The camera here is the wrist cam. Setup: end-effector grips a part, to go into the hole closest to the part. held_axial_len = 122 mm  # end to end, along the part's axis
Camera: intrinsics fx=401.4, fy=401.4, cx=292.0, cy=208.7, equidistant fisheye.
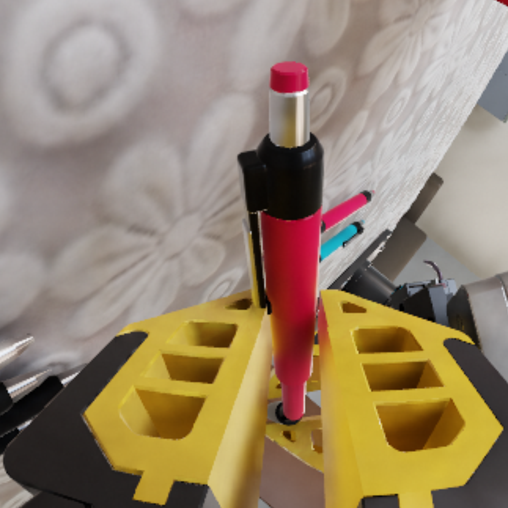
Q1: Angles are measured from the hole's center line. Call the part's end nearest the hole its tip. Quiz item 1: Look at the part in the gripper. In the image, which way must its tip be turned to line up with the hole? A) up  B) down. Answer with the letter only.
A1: A
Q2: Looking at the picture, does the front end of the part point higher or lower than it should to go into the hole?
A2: lower
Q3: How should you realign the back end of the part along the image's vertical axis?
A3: Tilt it down
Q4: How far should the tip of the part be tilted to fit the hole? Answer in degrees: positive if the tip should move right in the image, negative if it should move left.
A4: -10.8°
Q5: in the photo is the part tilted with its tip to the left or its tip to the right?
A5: right
